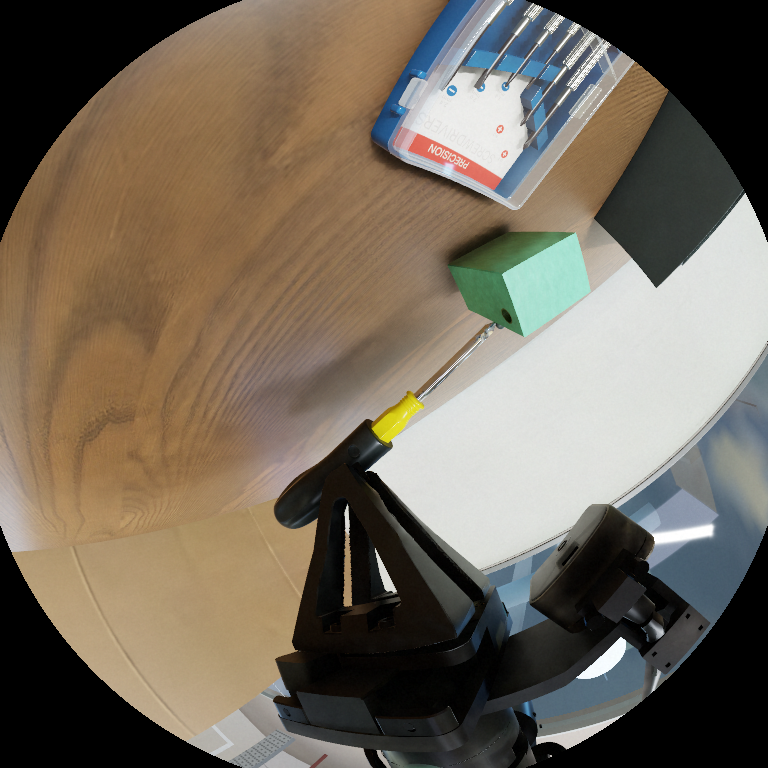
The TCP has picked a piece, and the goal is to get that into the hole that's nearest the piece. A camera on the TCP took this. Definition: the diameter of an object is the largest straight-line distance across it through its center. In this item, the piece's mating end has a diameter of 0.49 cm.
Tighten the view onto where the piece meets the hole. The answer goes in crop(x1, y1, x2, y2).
crop(410, 270, 530, 390)
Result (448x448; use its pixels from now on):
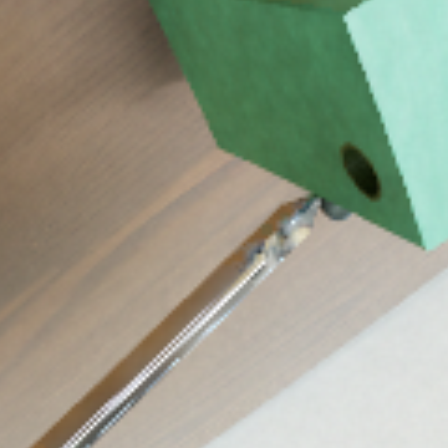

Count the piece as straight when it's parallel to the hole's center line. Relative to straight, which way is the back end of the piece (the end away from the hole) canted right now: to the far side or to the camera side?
Far side

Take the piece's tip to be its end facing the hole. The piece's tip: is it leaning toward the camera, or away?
toward

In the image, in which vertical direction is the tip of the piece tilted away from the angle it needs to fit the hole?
Up
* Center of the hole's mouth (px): (361, 172)
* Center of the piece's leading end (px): (316, 197)
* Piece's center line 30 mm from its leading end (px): (135, 374)
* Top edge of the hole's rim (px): (345, 147)
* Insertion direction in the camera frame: [0.84, -0.53, -0.09]
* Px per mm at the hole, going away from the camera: 3.3
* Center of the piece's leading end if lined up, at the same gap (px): (317, 200)
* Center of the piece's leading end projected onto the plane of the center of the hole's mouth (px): (360, 170)
